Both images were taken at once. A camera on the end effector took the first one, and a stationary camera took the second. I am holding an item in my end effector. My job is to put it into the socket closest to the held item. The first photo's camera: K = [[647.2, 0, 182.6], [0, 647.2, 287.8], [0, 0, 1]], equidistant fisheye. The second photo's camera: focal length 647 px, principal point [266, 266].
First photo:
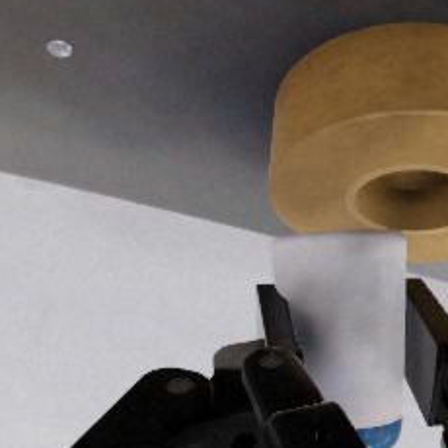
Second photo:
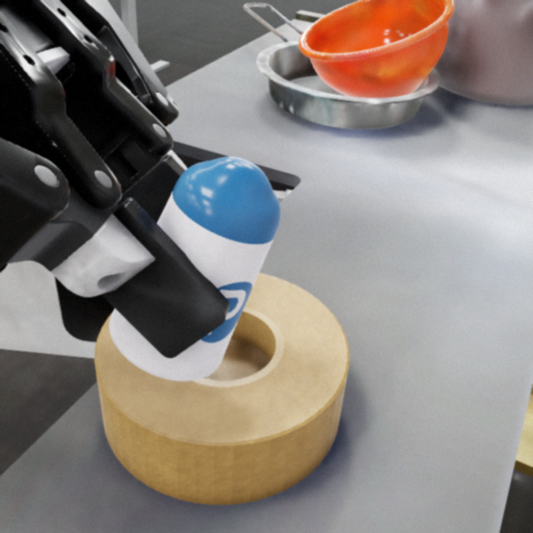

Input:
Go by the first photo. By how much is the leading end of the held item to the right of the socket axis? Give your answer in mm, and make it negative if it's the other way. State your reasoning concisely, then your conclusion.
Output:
Leading end at [337, 235], socket at [415, 202]
Gap along the axis ≈ 19.7 mm
Pushed straight in, it lands at [339, 168]
Its miss has a component of 75.6 px to the left
Scale that way ≈ 3.59 px/mm
Offset = 75.6 / 3.59 = 21.1 mm
=> -21.1
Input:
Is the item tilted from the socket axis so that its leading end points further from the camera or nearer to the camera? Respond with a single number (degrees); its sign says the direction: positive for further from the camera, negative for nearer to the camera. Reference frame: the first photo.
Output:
-22
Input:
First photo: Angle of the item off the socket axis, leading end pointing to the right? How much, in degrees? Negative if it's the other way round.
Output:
-5
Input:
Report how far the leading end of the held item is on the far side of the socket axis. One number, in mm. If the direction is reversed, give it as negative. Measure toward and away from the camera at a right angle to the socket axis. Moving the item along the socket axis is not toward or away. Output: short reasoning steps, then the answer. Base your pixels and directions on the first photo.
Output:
The first photo: leading end at [337, 235], socket at [415, 202]
The second photo: leading end at [165, 342], socket at [223, 342]
Let g be the gap along the axis, d the offset away from the first photo's camera, and s the offset to the right in the first photo
s ≈ -21.1 mm
In the first photo it looks 7.9 mm out along the axis: 0.87 g + 0.49 d + 0.03 s = 7.9
In the second photo it looks -17.2 mm across the axis (right is positive): 1.0 d - 0.02 s = -17.2
Solving: g = 19.7 mm, d = -17.6 mm
=> -17.6
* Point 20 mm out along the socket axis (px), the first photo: [416, 267]
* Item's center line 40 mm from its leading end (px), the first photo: [344, 394]
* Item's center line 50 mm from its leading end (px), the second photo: [231, 198]
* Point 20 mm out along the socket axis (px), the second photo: [224, 296]
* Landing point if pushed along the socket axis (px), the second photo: [167, 389]
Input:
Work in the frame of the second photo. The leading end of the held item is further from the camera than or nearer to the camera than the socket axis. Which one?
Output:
Nearer
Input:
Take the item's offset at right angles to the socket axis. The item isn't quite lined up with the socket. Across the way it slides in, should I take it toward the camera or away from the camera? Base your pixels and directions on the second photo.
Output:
away
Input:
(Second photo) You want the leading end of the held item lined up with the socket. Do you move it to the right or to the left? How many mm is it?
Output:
Right, 18.4 mm
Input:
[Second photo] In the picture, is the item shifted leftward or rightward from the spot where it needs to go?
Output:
It's shifted leftward.
